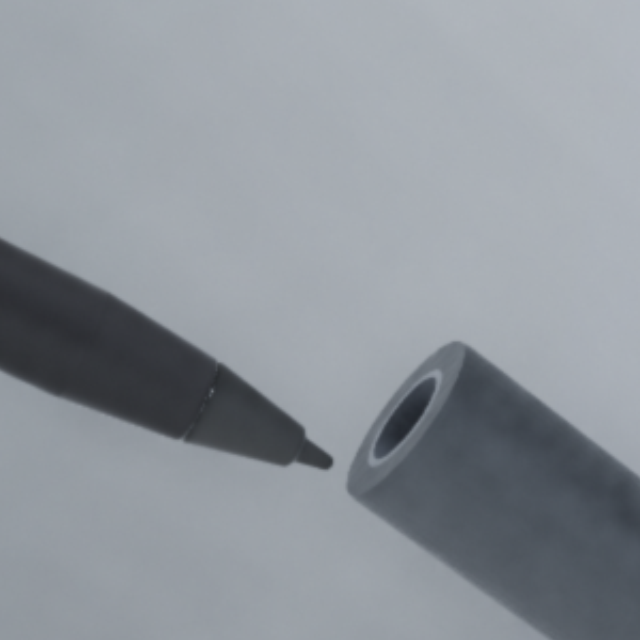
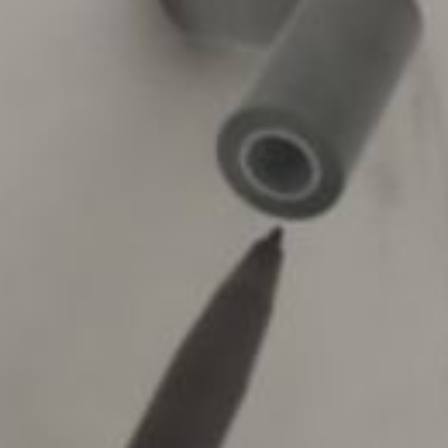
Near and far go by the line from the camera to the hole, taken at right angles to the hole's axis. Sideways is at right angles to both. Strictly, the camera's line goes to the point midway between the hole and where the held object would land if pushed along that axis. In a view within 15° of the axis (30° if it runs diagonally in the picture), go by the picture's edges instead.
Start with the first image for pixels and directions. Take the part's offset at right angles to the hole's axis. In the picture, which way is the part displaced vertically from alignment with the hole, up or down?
Down
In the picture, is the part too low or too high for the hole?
It's too low in the picture.
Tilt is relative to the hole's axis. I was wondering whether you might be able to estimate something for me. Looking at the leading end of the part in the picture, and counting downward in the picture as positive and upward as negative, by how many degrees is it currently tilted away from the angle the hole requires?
-10°
